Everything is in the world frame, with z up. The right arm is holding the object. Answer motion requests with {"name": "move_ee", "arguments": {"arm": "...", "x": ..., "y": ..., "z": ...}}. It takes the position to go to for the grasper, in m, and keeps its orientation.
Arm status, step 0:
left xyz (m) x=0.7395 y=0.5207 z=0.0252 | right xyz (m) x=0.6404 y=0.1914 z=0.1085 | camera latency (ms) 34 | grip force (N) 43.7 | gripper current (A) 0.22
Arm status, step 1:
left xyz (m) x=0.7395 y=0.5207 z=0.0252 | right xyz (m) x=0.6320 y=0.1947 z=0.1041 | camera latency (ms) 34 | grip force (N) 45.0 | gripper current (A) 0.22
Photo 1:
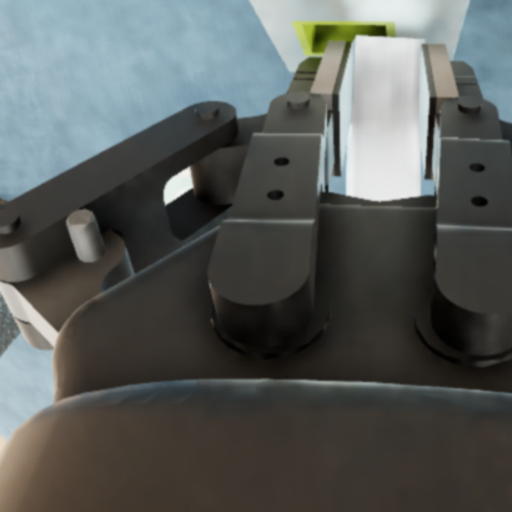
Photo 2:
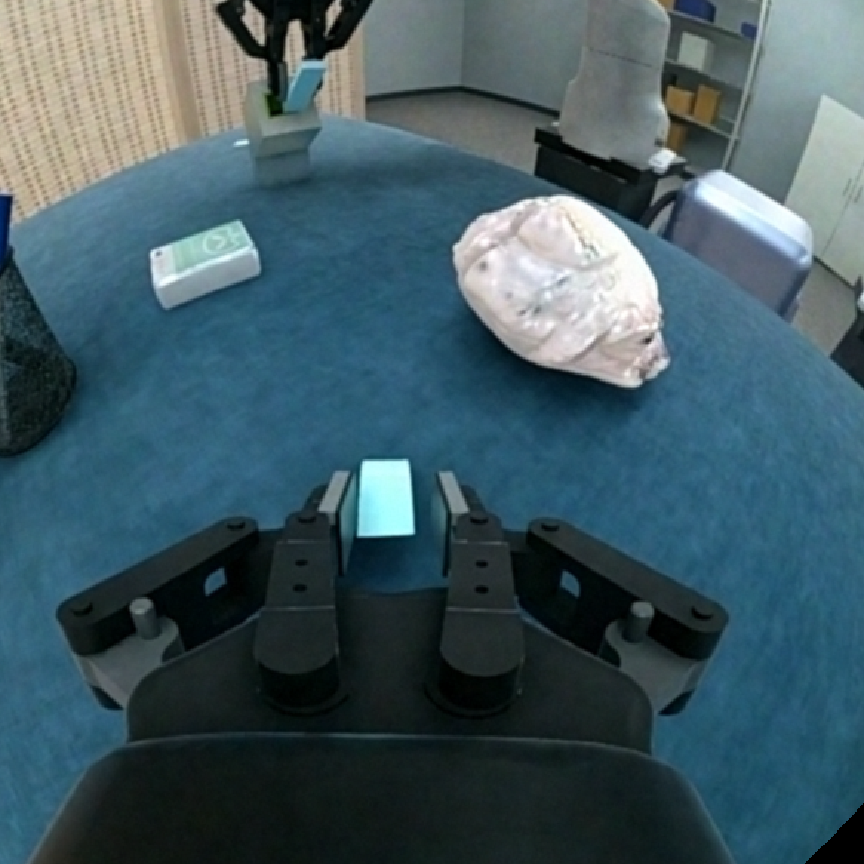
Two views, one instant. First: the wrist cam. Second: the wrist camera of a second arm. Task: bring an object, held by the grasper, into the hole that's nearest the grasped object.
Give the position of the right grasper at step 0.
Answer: x=0.6404 y=0.1914 z=0.1085
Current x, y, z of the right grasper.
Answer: x=0.6320 y=0.1947 z=0.1041
